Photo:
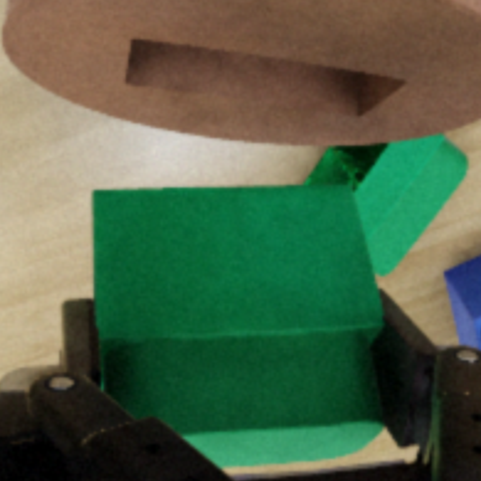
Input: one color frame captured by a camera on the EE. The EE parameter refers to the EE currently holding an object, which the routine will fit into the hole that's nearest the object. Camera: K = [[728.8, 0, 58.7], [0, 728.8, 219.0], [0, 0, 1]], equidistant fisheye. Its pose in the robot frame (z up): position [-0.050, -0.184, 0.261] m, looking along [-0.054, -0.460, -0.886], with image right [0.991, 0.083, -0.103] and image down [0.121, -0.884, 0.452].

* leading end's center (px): [217, 223]
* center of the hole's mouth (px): [259, 80]
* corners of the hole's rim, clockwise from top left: [131, 38], [409, 80], [359, 117], [124, 84]
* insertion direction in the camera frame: [0.13, -0.99, 0.12]
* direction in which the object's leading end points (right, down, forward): [0.00, -0.83, 0.56]
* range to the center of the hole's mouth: 18.3 cm
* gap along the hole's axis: 34.9 mm
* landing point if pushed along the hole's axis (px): [229, 90]
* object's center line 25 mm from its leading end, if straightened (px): [206, 323]
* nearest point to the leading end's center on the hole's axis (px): [249, 221]
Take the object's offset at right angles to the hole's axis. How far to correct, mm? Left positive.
-7.6 mm
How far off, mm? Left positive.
7.6 mm
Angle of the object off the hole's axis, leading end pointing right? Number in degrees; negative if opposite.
-12
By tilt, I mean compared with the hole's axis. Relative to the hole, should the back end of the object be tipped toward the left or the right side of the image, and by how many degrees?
Toward the left side, 12 degrees
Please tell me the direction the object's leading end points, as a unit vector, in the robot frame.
[-0.13, 0.47, -0.87]
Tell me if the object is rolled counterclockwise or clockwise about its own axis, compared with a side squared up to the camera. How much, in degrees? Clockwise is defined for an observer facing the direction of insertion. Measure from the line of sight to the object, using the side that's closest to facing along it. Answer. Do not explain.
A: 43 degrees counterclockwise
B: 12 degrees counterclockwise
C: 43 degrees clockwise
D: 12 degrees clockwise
D
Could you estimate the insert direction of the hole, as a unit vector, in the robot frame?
[0.00, 0.83, -0.56]
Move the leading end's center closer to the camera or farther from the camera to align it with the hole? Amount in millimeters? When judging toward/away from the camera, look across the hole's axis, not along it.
9.3 mm closer
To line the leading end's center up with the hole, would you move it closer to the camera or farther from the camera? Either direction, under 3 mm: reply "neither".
closer
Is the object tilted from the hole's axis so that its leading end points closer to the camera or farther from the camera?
farther
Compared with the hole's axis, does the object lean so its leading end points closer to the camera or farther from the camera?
farther
